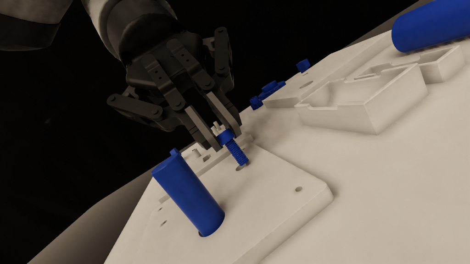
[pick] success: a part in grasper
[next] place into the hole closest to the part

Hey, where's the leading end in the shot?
(244, 162)
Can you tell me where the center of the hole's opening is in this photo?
(240, 166)
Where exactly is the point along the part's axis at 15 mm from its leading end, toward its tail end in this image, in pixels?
(232, 146)
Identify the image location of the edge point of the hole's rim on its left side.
(235, 170)
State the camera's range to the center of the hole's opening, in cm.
14.4 cm
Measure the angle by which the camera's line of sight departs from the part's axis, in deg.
80
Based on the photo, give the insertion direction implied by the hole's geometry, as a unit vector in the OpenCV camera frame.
[0.53, 0.81, 0.23]
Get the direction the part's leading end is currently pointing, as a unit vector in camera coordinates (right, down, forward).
[0.59, 0.81, 0.01]
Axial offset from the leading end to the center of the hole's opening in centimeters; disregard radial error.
0.24 cm
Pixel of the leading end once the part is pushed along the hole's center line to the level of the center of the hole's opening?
(246, 165)
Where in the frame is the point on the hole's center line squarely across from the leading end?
(239, 164)
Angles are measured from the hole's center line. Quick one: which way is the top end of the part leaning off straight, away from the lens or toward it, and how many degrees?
Away from the lens, 13°
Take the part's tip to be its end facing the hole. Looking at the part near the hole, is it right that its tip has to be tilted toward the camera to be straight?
No
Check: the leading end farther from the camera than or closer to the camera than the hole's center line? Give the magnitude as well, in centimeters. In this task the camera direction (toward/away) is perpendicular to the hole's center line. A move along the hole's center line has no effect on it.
0.38 cm closer
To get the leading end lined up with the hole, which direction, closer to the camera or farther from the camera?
farther
